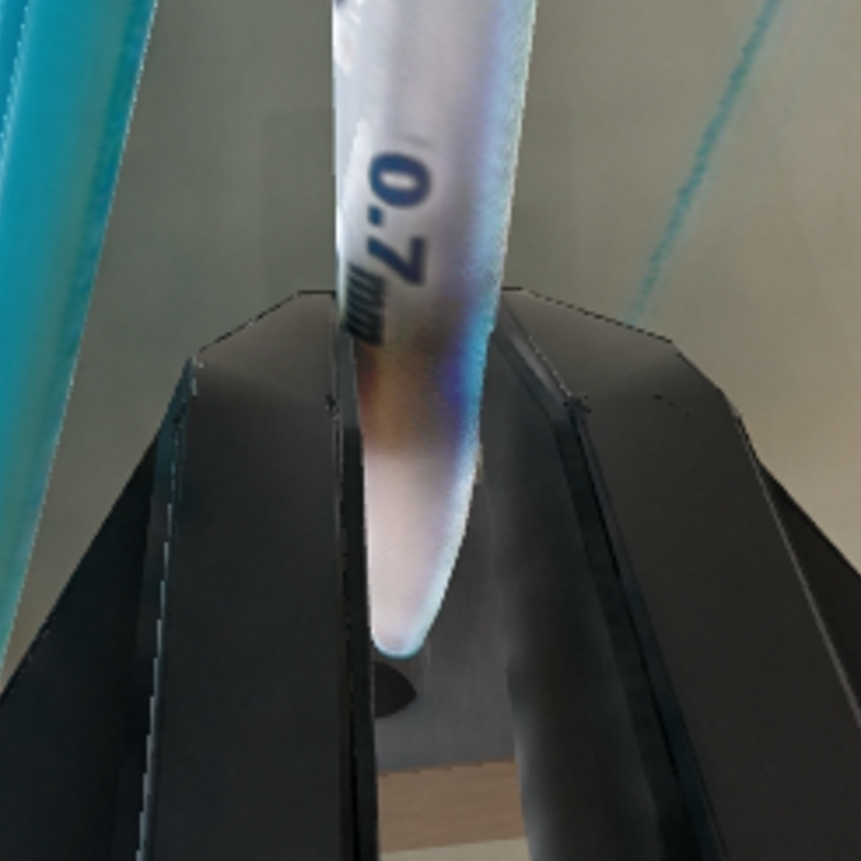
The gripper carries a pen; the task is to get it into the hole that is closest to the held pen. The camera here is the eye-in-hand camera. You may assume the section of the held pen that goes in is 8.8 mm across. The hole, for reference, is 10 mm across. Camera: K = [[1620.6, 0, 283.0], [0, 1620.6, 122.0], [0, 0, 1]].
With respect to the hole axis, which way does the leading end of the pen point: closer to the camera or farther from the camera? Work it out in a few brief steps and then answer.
If it were straight, the pen would be seen about 16° from end-on
It's seen about 30° from end-on
Its rear end leans 30 - 16 = 14° farther from the camera, so its leading end points closer to the camera
Final answer: closer

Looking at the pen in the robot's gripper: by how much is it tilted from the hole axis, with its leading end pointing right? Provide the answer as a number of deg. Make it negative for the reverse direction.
0

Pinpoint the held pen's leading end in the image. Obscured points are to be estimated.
(397, 640)

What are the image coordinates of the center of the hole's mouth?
(367, 653)

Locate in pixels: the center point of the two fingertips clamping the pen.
(408, 319)

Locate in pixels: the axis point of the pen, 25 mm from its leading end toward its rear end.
(411, 443)

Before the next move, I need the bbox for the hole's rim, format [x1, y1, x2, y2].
[304, 590, 430, 719]

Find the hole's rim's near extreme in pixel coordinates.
(364, 719)

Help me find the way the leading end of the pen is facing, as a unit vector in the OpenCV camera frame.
[0.01, 0.74, 0.68]

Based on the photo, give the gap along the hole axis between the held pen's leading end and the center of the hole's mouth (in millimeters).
3.9

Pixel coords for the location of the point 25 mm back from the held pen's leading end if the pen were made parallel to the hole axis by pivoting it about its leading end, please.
(405, 524)

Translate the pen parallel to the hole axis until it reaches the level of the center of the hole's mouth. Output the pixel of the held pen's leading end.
(396, 654)

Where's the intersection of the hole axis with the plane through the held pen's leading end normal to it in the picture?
(367, 638)
